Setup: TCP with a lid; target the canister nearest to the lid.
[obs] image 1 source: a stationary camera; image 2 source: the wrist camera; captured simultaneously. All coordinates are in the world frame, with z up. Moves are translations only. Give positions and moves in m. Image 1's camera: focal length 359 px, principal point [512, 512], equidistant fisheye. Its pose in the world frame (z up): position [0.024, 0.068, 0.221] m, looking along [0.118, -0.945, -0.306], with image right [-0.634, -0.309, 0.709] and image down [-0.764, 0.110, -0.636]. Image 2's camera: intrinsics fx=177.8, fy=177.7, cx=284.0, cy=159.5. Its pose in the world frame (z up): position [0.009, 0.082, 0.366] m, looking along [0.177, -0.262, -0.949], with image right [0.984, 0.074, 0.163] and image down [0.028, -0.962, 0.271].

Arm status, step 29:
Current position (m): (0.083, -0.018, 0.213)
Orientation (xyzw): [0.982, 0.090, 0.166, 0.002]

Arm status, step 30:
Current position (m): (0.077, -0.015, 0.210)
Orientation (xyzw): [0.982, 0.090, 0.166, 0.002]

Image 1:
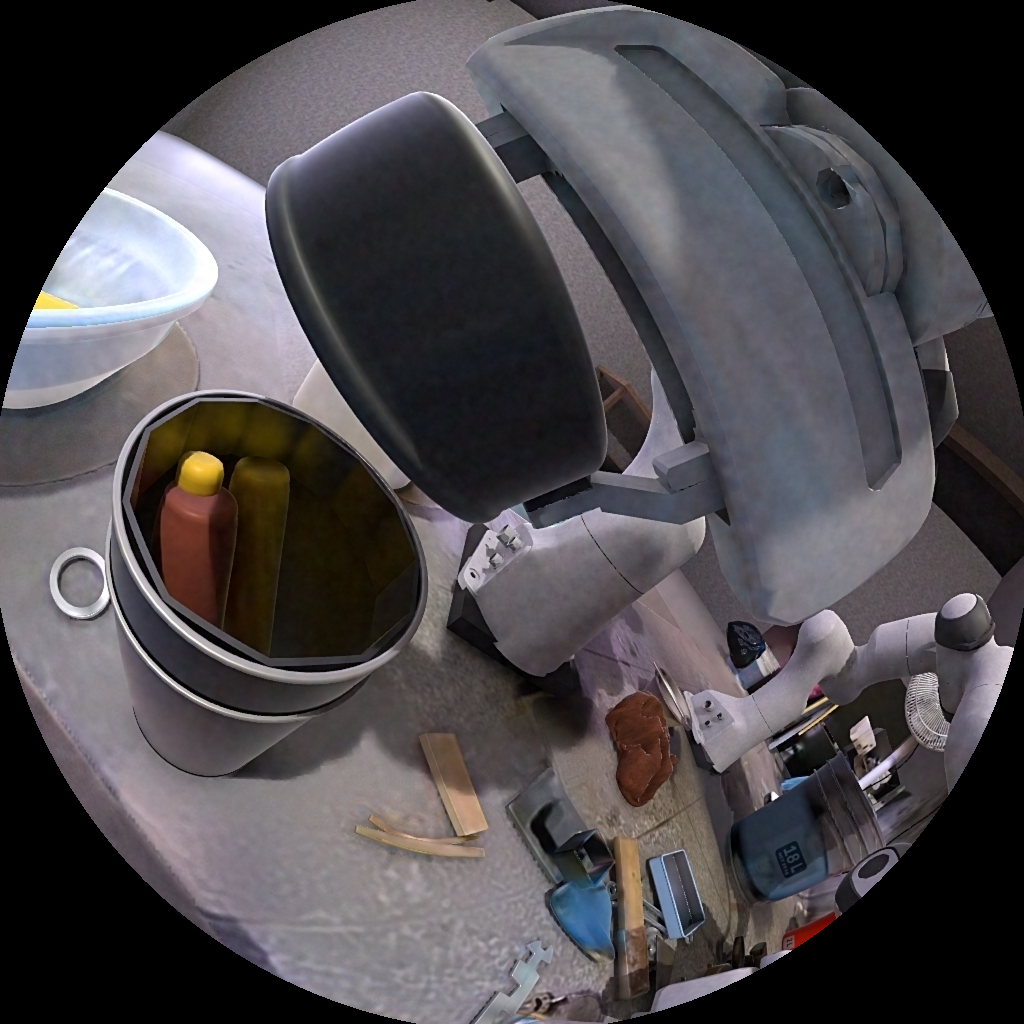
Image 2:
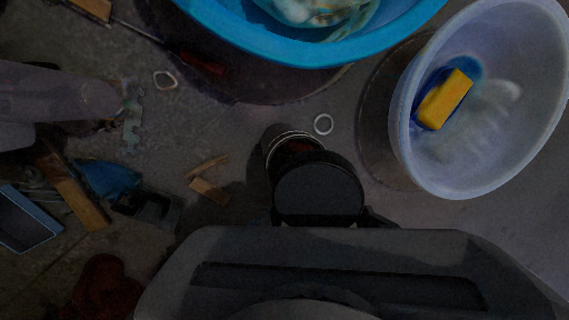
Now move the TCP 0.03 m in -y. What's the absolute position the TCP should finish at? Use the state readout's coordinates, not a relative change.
(0.077, -0.045, 0.210)
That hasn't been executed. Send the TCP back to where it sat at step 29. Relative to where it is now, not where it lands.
(0.006, -0.003, 0.003)
